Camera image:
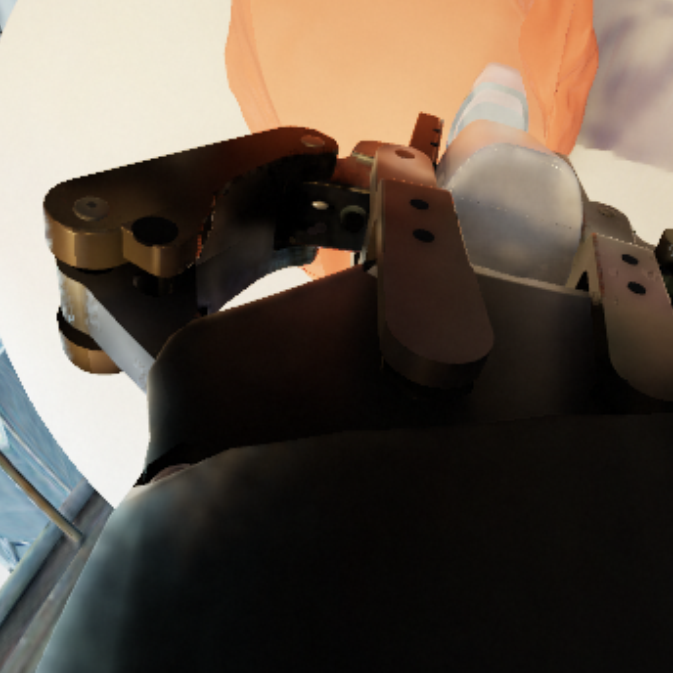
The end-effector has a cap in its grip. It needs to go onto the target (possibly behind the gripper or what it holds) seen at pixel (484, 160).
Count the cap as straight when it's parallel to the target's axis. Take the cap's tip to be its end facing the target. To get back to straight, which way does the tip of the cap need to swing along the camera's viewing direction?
Toward the camera
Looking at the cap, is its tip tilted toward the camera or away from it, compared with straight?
away
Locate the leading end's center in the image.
(481, 204)
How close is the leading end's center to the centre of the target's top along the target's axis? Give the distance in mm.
40.2 mm
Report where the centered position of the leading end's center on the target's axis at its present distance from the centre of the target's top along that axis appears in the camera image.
(478, 203)
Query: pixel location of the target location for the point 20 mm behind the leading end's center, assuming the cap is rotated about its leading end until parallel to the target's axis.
(477, 235)
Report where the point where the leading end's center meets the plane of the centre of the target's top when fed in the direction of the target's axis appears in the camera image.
(486, 160)
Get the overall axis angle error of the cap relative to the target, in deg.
10
